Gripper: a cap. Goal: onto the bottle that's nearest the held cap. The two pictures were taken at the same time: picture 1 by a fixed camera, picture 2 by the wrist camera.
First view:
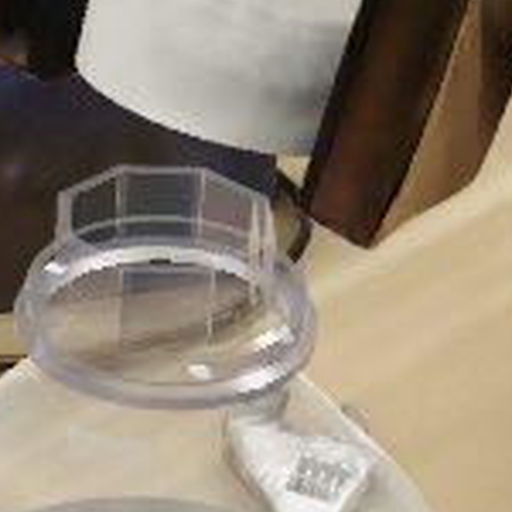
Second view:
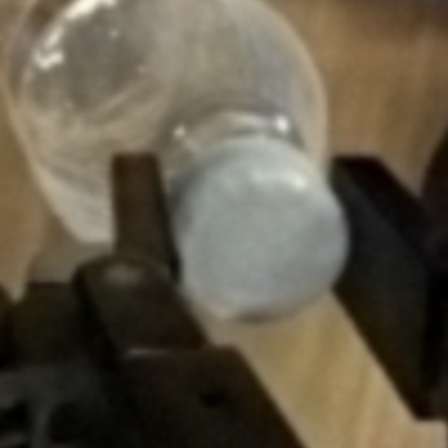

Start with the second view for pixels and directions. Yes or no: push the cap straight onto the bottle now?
No. Tilt the cap's back end 6 deg to the right and 14 deg toward the top of the picture, pivoting on its leading end. Move the cap 5 mm to the right. Then push it straight on.
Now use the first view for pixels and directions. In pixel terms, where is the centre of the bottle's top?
(165,216)
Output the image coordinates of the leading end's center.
(220,95)
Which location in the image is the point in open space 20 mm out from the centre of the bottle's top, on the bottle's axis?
(178,16)
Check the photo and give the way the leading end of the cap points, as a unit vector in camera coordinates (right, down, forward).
[-0.24, 0.85, 0.48]
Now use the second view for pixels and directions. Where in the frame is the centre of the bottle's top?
(247,183)
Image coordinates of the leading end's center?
(245,212)
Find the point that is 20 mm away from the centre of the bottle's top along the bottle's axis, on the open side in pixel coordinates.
(289,224)
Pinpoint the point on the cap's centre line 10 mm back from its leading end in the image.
(258,251)
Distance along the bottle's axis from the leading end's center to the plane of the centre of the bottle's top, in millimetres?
14 mm
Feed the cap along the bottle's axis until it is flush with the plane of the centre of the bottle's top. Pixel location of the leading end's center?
(219,184)
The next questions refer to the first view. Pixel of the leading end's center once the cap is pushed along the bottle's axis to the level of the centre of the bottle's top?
(209,232)
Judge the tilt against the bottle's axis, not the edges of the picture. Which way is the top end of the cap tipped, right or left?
It's tipped right.
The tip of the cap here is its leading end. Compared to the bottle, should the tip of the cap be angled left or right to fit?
Right.
